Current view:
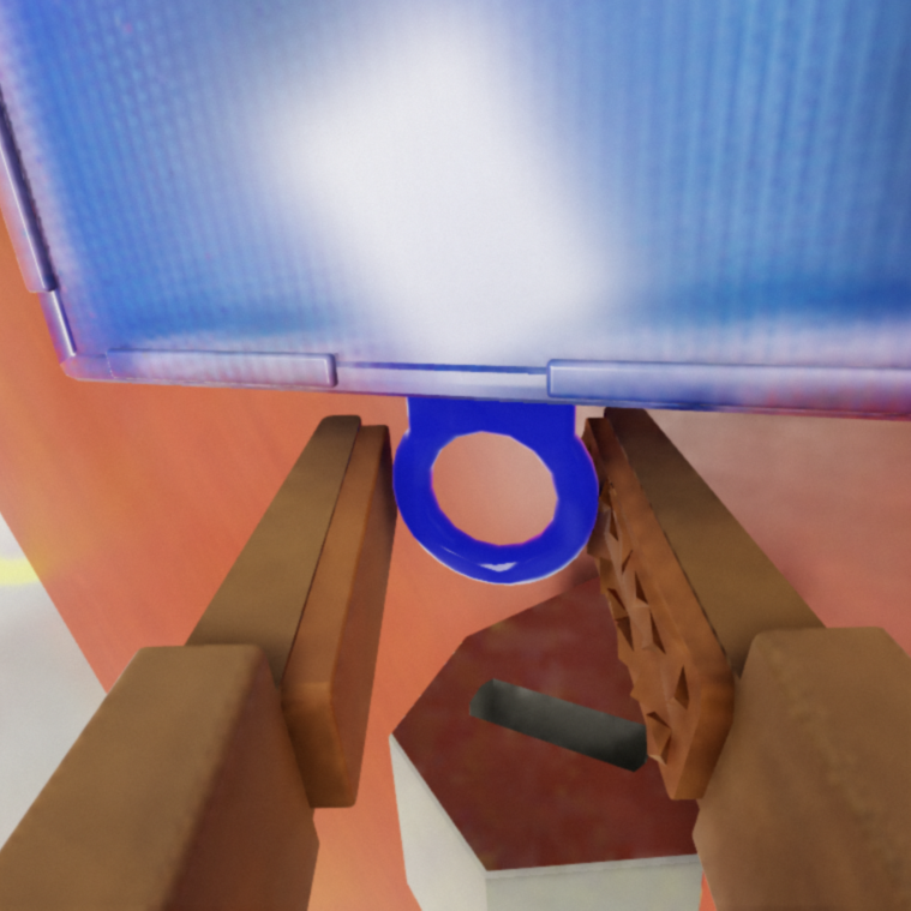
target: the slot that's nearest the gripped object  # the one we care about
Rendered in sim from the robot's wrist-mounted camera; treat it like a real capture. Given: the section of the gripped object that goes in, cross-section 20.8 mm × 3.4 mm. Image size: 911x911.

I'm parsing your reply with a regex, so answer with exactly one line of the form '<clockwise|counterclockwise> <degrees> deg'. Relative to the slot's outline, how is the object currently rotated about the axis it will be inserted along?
counterclockwise 9 deg
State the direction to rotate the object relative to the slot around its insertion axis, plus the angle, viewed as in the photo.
clockwise, 9°
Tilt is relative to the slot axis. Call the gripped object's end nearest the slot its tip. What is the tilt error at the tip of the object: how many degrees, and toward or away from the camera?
3° away from the camera
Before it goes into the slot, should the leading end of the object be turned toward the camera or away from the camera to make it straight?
toward
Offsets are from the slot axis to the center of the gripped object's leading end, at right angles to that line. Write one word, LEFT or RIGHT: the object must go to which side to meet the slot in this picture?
RIGHT
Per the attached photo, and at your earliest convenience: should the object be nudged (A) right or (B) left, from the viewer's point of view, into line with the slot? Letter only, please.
A
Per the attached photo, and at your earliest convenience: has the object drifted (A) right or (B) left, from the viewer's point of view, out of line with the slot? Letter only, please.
B
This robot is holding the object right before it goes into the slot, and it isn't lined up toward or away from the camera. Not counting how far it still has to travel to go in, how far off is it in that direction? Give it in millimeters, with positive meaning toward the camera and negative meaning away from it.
+13.0 mm
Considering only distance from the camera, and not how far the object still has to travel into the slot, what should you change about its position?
Move it farther from the camera
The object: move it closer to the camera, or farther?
Farther
